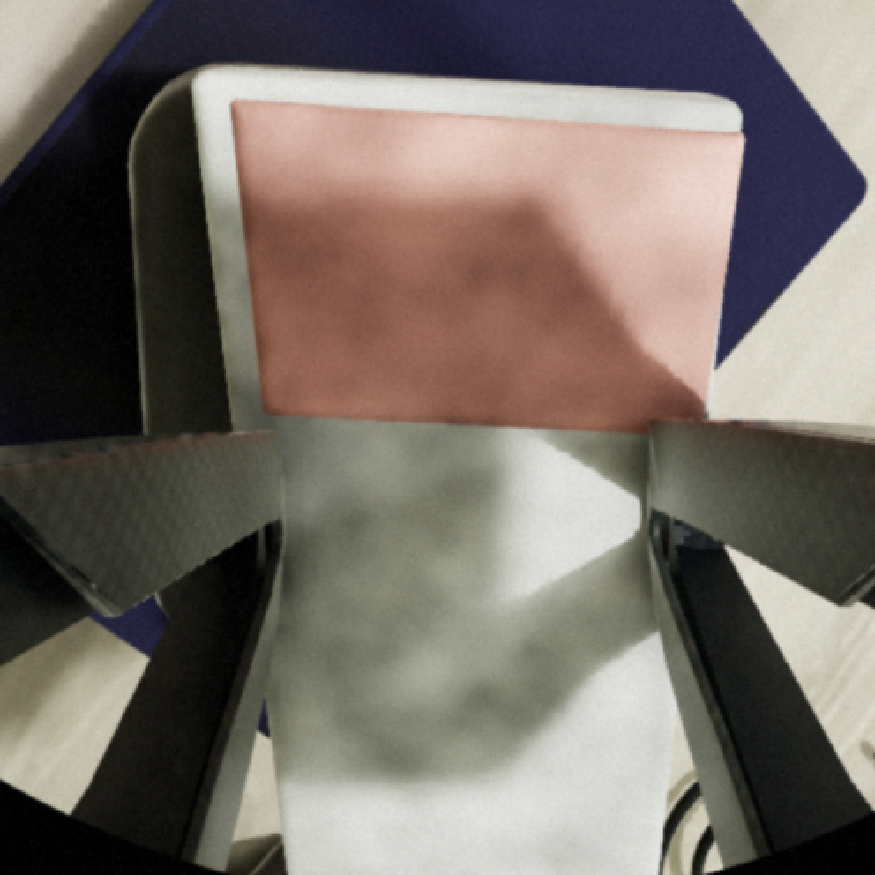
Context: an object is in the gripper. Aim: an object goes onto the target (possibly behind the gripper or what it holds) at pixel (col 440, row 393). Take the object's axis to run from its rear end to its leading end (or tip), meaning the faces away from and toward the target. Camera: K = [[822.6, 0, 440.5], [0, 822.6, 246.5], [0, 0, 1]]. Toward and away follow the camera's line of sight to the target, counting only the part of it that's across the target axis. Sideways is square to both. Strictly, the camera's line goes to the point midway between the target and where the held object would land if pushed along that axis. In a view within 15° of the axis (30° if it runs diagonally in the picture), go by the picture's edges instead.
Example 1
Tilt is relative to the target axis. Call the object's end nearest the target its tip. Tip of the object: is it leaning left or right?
Right.
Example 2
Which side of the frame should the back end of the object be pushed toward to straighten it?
Right
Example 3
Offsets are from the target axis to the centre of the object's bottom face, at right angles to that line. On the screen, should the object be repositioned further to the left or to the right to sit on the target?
It should be repositioned further to the right.
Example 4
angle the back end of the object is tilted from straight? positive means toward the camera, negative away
+7.3°
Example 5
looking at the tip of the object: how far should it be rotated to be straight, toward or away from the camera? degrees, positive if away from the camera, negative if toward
-7.3°
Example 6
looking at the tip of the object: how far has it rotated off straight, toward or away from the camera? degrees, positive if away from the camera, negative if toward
+7.3°
